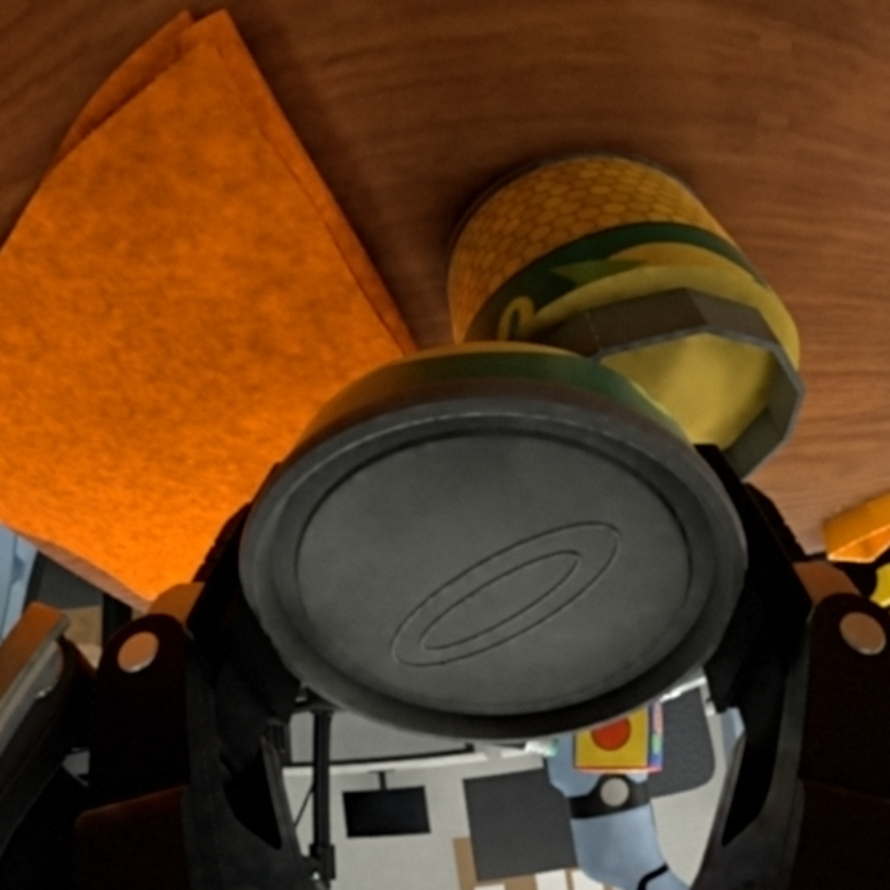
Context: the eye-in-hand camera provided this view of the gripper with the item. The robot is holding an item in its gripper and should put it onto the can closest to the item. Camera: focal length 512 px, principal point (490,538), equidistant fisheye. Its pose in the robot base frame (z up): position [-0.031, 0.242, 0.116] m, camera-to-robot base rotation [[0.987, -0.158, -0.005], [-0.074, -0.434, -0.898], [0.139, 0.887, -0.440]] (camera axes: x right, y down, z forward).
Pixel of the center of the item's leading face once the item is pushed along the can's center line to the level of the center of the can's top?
(479,465)
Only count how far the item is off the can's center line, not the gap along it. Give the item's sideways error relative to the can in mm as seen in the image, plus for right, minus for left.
-29.0 mm
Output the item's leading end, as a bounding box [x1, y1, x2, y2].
[277, 341, 708, 676]
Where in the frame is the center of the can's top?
(658,450)
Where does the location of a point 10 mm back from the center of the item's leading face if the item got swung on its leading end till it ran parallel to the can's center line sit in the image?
(503,621)
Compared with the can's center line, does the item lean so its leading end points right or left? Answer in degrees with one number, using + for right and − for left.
+1.2
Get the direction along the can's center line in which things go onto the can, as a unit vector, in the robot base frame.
[0.00, 0.00, -1.00]
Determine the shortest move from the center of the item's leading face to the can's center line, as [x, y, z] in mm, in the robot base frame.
[30.4, -3.4, 0.0]
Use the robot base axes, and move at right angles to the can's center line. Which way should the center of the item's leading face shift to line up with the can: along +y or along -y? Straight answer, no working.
-y
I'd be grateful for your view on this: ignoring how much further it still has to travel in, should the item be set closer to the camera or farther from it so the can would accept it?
farther
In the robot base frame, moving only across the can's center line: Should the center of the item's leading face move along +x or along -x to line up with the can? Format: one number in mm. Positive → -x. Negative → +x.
-30.4
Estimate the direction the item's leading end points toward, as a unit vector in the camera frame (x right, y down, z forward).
[0.00, -0.66, 0.75]
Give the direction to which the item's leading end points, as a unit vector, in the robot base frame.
[0.11, -0.38, -0.92]
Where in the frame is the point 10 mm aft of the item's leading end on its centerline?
(493,608)
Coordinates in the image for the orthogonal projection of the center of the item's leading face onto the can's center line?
(687,532)
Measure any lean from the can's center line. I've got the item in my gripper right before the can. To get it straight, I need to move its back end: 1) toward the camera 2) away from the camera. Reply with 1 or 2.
2
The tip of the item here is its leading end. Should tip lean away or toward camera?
toward
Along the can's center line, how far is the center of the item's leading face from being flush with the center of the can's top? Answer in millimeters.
15.7 mm
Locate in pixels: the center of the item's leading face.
(493,555)
